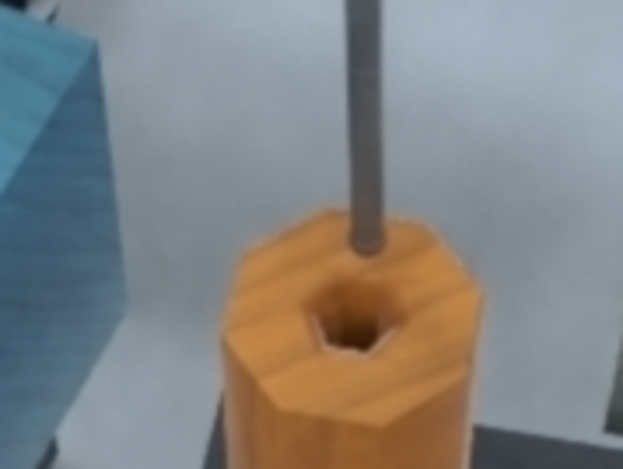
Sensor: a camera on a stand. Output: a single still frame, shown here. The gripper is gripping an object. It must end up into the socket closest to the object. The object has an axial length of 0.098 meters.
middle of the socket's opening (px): [353, 312]
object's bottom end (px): [367, 249]
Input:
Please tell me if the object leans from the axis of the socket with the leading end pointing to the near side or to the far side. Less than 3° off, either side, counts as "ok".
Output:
ok
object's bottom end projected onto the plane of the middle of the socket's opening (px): [367, 257]
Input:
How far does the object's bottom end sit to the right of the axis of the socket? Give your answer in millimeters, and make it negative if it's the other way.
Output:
+1
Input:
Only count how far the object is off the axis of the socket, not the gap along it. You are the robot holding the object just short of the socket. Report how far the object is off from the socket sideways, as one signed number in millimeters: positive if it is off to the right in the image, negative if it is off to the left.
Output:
+1 mm
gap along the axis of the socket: 1 mm
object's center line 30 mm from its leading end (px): [364, 28]
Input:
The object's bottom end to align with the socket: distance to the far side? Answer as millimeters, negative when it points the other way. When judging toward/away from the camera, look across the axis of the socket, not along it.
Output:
-6
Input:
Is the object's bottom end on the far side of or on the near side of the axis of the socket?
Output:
far side
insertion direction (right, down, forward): [-0.03, 0.49, 0.87]
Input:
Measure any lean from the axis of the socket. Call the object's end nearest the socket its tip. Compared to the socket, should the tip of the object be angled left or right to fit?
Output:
Left.
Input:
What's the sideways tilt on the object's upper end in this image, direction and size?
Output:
Left, 2°
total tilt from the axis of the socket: 2°
